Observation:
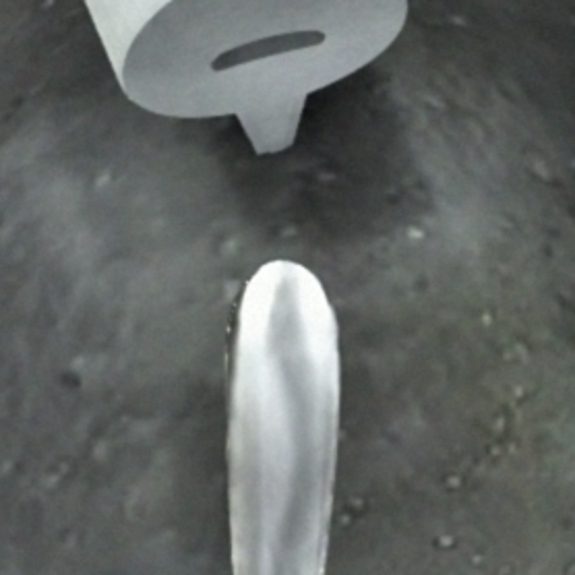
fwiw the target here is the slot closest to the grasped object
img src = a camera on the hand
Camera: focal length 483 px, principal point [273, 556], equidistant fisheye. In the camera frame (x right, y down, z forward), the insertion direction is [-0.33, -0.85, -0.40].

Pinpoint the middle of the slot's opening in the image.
[267, 47]
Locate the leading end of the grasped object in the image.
[283, 262]
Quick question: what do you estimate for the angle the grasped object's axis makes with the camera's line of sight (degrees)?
80.6 degrees
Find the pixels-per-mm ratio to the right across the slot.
8.5
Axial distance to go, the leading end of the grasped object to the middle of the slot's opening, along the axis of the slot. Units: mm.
28.7 mm
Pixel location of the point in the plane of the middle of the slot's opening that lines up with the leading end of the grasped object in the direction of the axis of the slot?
[195, 57]
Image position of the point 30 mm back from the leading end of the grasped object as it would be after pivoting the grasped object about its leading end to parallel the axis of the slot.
[367, 515]
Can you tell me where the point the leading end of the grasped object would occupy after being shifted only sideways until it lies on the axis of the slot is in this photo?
[355, 245]
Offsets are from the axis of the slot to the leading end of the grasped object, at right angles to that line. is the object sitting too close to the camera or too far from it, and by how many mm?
too close to the camera, 3.6 mm
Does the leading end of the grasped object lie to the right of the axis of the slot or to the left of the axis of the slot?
Left
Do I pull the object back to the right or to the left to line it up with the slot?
right
